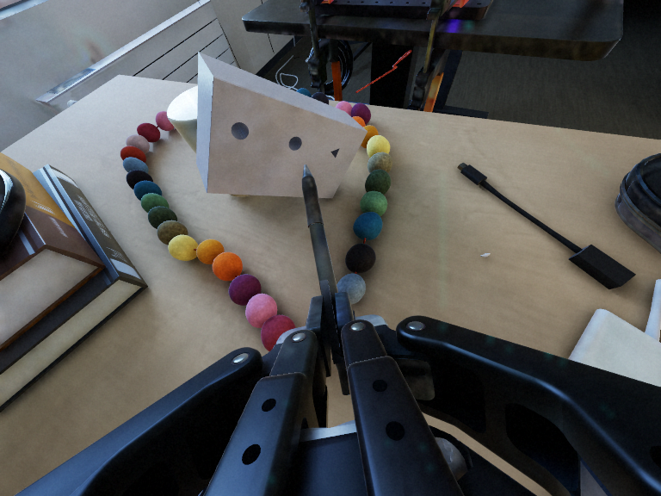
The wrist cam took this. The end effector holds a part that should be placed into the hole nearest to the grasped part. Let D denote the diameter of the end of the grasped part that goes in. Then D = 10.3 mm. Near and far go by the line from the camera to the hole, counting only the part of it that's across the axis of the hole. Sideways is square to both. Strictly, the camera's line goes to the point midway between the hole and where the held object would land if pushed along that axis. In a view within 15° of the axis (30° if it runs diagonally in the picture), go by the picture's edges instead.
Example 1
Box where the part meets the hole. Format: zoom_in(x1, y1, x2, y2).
zoom_in(270, 120, 370, 220)
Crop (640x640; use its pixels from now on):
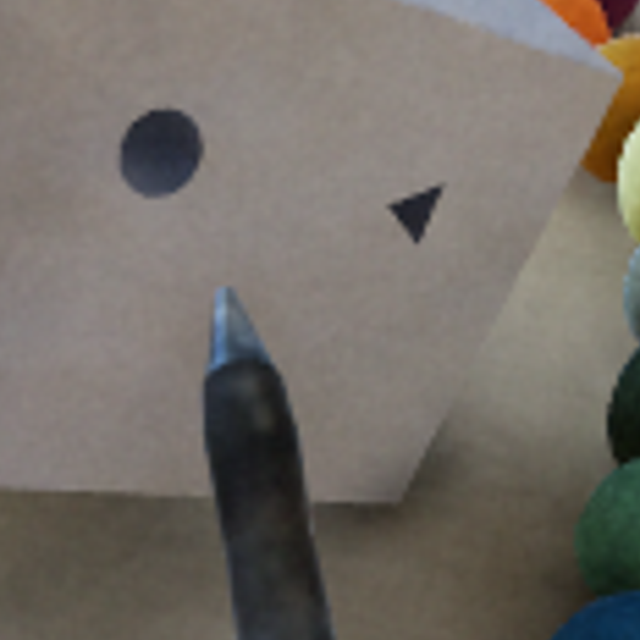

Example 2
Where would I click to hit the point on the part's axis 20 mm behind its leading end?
[252, 438]

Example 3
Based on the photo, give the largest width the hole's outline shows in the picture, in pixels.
93

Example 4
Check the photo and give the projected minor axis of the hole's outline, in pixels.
80

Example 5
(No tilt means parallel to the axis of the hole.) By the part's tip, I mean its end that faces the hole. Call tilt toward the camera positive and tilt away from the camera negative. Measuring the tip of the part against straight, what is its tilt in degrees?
+2.1°

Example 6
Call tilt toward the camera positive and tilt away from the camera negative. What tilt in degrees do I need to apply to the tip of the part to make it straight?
-2.1°

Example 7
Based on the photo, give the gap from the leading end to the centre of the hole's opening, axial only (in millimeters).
27.6

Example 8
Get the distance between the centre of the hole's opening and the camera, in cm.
18.7 cm

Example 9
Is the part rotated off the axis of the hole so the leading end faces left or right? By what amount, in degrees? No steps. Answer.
20.7 degrees right

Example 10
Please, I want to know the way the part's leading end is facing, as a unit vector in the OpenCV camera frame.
[-0.19, -0.92, 0.34]

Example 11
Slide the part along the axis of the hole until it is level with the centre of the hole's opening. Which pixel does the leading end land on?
[128, 164]

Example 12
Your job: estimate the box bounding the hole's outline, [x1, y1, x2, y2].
[118, 108, 202, 197]

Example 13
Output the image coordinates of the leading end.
[225, 293]

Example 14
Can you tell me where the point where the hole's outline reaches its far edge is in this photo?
[184, 185]

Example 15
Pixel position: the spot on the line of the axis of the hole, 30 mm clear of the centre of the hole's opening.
[269, 292]

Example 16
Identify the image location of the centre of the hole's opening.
[161, 153]

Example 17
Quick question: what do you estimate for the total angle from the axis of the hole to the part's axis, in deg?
20.8
